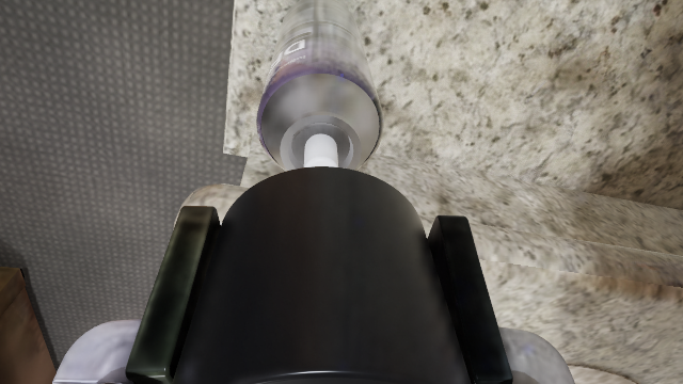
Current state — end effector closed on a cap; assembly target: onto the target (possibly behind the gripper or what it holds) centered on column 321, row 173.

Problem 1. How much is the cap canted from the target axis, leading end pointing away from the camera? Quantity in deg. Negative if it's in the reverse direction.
1

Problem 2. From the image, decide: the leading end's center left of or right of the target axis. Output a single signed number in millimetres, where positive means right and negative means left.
0.2

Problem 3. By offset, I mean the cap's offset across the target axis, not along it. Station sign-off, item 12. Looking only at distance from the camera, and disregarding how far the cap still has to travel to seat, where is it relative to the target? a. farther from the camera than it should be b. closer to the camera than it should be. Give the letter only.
b

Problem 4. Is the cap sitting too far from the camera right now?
No

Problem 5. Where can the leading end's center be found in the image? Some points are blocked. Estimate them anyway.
x=323, y=251

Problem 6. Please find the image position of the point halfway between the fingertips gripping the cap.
x=325, y=225

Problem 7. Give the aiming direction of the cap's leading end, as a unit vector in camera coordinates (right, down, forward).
[-0.04, -0.59, 0.81]

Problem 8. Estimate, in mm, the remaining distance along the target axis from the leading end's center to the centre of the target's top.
40.6 mm

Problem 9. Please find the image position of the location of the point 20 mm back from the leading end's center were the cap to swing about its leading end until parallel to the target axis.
x=323, y=319

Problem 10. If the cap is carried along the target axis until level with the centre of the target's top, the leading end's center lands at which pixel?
x=321, y=163
